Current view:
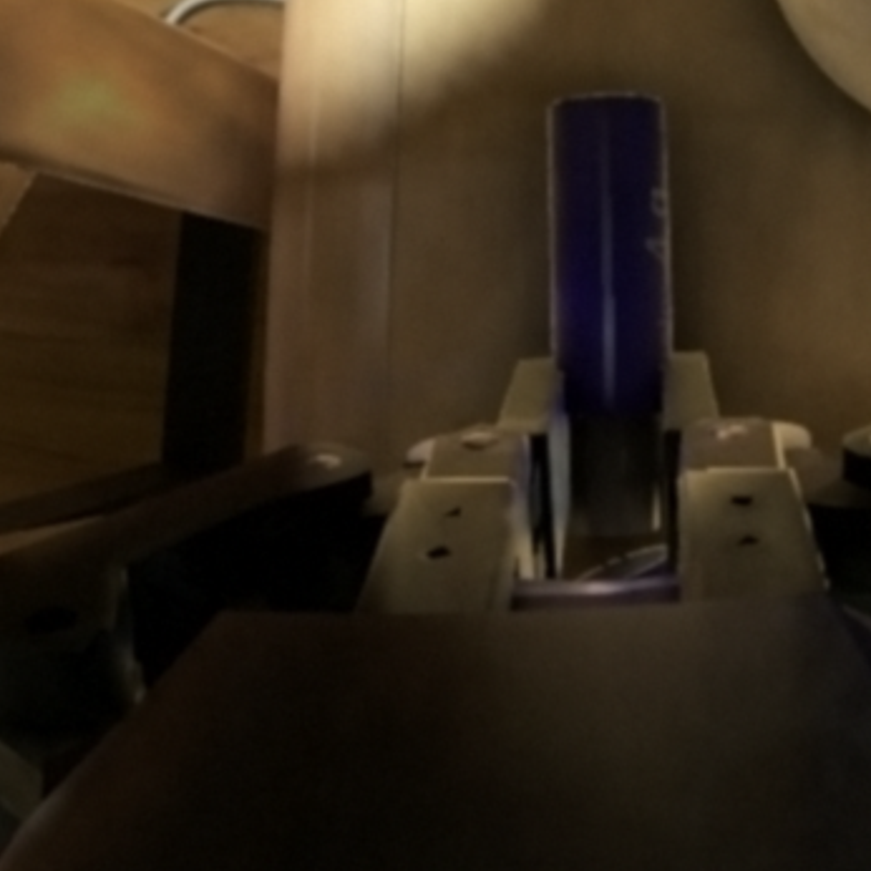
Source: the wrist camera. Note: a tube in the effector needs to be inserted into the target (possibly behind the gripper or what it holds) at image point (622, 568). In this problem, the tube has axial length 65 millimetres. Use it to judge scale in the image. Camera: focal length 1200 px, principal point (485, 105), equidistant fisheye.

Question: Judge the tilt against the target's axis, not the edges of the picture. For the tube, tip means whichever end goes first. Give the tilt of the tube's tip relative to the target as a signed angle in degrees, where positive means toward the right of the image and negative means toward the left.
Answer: -21°
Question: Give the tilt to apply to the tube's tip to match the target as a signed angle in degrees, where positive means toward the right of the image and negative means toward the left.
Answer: +21°
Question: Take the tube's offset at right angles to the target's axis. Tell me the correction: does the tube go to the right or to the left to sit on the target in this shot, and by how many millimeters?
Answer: To the left, 1.2 millimeters
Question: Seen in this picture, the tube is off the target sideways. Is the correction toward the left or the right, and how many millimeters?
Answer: Toward the left, 1.2 mm
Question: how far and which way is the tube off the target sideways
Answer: 1.2 mm right
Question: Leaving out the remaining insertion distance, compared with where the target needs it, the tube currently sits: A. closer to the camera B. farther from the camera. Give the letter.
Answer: A
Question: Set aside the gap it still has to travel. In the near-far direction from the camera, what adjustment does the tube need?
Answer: Move it farther from the camera.
